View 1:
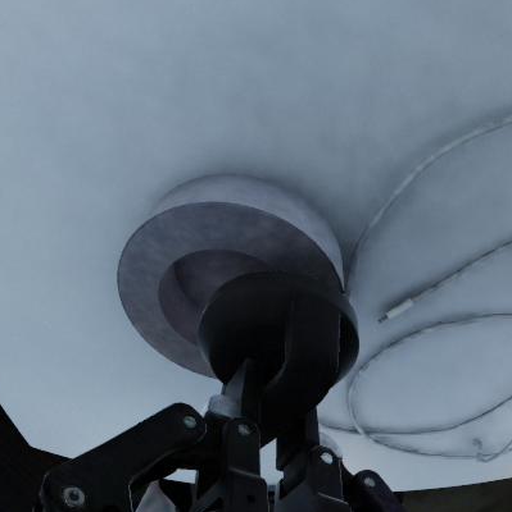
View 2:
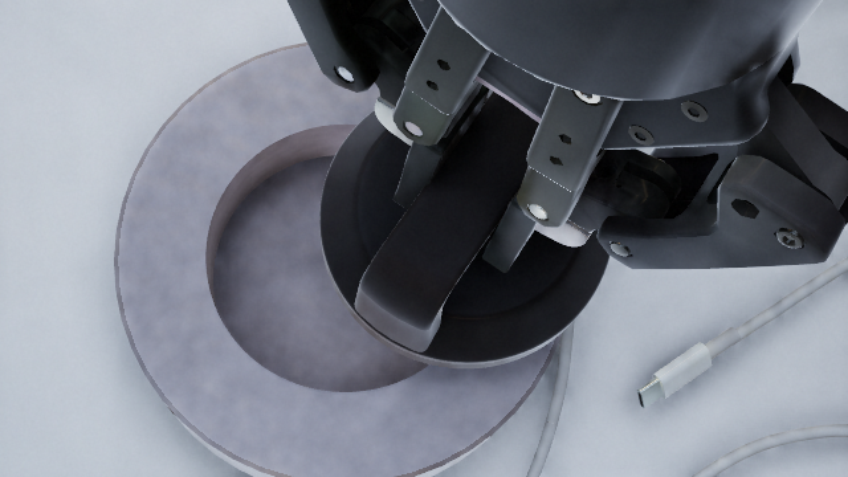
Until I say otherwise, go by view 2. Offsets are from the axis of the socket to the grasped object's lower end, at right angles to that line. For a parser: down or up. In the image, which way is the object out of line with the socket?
up
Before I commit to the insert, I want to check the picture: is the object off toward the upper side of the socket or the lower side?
It's off toward the upper side in the picture.
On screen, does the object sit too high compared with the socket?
Yes
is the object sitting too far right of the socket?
yes
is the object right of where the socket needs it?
yes
